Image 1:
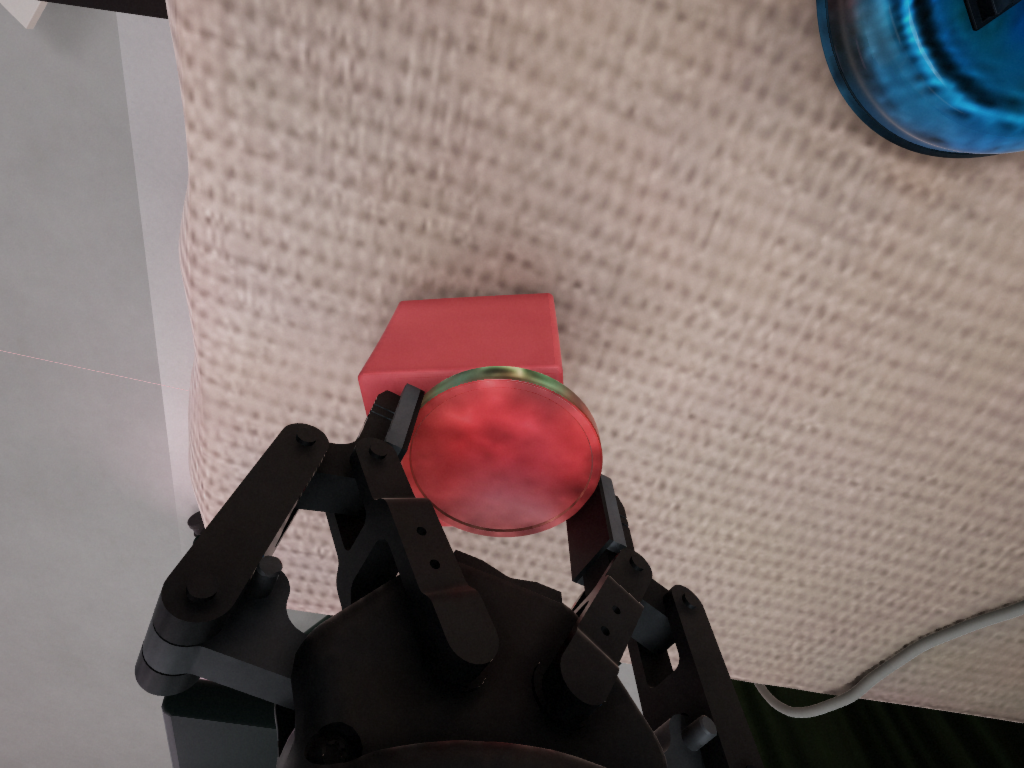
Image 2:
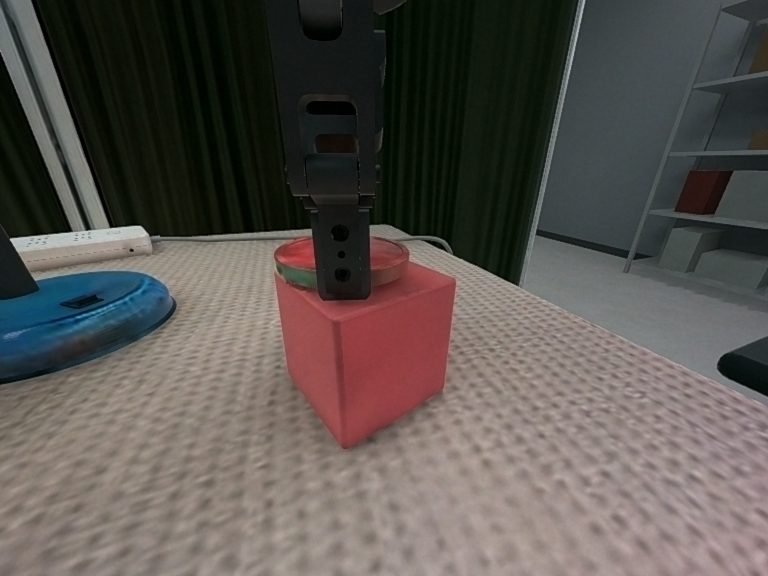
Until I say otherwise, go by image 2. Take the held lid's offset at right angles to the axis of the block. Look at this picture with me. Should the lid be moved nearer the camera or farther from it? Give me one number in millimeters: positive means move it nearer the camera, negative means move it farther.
+9 mm
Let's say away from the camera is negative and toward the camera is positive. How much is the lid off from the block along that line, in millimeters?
-9 mm
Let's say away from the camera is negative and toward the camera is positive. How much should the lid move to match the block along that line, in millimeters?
+9 mm
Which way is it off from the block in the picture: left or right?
Left
